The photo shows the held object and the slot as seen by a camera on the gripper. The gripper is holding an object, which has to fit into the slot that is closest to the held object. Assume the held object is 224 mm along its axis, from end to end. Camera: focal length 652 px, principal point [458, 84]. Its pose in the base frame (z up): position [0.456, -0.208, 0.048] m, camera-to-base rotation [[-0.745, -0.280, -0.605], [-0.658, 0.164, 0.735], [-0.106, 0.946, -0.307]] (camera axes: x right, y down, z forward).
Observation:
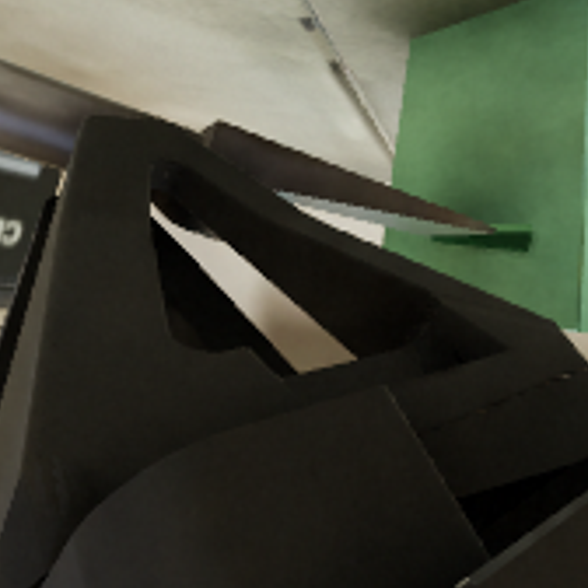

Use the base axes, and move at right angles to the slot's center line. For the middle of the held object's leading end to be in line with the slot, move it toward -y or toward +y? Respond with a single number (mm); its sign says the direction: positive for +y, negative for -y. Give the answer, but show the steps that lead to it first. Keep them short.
Move toward the bottom of the picture ≈ 0.0 mm, along [0.00, 0.11, 0.99]
Move further from the camera ≈ -3.9 mm, along [0.00, 0.99, -0.11]
y: 0.0 × 0.11 + -3.9 × 0.99 = -3.9 mm
=> -3.9
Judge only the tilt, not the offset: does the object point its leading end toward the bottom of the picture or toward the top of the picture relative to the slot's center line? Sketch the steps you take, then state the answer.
Leading end at [456, 233]
50 mm back along its center line: [245, 164]
If it were straight, that would be at [250, 194]
The difference has a component of 29.3 px toward the top of the picture
At about 5.45 px/mm, that's 29.3 / 5.45 = 5.4 mm
Its rear end leans asin(5.4 / 50) = 6° that way, so its leading end points toward the bottom of the picture
=> down
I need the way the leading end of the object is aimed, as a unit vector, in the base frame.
[-0.98, -0.15, 0.13]
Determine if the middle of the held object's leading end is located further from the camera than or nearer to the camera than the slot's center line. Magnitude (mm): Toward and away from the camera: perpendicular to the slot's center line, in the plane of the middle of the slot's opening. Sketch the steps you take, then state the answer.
Leading end at [456, 233], slot at [477, 237]
Gap along the axis ≈ 3.2 mm
Pushed straight in, it lands at [466, 235]
Its miss has a component of 11.4 px further from the camera
Scale that way ≈ 2.93 px/mm
Offset = 11.4 / 2.93 = 3.9 mm
=> 3.9 mm further
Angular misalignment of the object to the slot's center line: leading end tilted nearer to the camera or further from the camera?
nearer
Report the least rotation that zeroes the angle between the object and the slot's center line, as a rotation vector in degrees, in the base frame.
[0, -7, -9]
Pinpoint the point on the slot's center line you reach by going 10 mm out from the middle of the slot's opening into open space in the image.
[444, 230]
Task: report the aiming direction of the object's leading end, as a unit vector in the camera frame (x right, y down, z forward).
[0.82, 0.37, 0.45]
